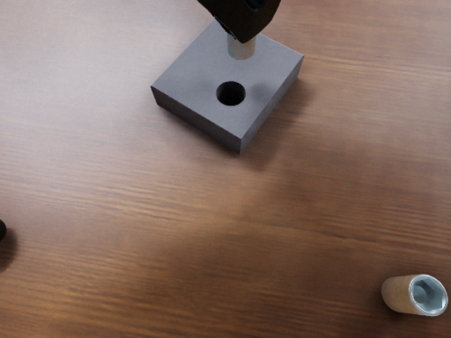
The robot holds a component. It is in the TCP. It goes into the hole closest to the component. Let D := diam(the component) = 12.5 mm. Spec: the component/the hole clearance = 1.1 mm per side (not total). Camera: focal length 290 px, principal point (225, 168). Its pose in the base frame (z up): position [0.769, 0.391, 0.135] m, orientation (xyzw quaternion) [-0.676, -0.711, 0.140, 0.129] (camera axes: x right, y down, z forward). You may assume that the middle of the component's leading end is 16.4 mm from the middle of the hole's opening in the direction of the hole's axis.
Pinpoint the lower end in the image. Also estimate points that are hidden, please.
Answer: (241, 50)

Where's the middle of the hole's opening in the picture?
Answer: (230, 93)

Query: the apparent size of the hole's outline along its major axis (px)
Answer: 30

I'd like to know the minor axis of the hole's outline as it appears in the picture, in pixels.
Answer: 25

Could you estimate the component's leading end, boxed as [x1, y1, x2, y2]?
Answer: [227, 41, 254, 60]

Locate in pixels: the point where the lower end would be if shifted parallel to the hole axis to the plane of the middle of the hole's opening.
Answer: (239, 75)

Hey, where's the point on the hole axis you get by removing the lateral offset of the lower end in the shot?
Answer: (231, 70)

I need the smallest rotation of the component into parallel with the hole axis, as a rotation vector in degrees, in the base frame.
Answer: [-2, 4, 0]

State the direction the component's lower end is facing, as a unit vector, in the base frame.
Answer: [0.07, 0.03, -1.00]

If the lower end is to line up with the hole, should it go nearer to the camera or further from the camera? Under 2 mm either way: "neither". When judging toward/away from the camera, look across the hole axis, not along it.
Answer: nearer

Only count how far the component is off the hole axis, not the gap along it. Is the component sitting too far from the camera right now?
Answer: Yes

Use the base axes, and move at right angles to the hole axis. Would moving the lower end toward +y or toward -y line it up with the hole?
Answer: -y

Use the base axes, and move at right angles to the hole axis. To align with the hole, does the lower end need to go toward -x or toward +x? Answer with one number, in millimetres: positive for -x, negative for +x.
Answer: -11.3

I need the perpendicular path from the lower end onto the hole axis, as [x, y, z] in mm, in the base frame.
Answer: [11.3, -4.1, 0.0]

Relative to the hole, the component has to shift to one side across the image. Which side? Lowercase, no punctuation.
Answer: left

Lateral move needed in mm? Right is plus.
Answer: -4.2 mm
